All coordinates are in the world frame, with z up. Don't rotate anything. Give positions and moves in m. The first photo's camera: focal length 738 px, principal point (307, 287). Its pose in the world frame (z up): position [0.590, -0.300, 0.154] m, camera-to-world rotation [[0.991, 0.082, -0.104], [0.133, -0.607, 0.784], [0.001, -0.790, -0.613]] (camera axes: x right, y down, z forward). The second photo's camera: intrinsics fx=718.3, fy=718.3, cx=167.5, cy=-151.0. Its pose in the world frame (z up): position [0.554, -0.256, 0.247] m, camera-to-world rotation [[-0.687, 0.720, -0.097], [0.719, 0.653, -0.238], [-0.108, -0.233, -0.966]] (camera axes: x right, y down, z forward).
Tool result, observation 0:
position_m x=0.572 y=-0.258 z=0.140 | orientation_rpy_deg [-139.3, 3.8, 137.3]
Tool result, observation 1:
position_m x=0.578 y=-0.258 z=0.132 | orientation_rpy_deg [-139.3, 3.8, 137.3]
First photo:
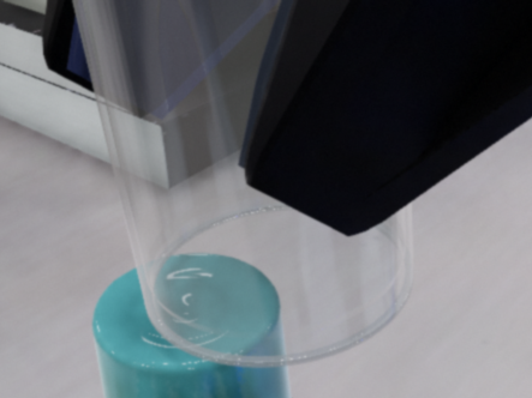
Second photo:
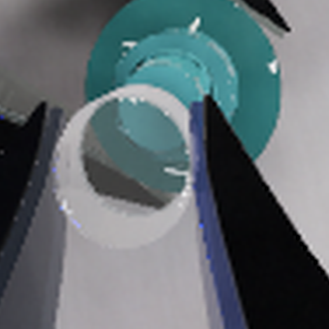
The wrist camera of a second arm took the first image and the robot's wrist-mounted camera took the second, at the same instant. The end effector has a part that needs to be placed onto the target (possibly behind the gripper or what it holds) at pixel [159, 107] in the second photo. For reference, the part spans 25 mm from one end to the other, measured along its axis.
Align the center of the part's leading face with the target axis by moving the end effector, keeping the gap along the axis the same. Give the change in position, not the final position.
x=-0.007 y=-0.002 z=0.000
